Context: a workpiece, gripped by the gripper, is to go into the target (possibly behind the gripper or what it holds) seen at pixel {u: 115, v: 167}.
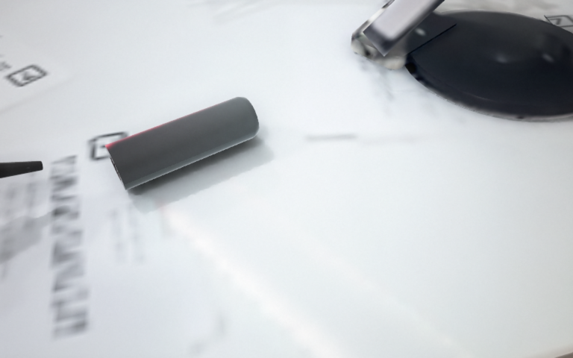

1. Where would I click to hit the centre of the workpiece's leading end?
(42, 165)
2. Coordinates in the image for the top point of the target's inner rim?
(109, 154)
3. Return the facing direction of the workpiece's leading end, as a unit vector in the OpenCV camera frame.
[0.80, -0.15, 0.58]
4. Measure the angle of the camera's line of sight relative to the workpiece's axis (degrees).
84 degrees
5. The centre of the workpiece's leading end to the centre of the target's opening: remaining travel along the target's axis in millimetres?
18.4 mm
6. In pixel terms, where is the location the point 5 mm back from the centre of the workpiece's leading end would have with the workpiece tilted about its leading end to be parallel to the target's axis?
(24, 171)
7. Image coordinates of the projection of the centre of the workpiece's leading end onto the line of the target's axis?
(53, 192)
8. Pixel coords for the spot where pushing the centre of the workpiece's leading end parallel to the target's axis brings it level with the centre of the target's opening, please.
(103, 143)
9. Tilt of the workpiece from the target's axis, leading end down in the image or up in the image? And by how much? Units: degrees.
down, 14 degrees
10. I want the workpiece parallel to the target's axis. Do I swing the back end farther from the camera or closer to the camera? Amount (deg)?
farther, 12 degrees
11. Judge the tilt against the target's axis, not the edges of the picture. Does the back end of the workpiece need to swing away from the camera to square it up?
Yes
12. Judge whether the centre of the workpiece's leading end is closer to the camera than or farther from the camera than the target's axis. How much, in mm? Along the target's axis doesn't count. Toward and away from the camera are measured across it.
Hard to tell from this view: probably between 8.0 mm closer and 18.0 mm farther. A closer look or another angle would help.
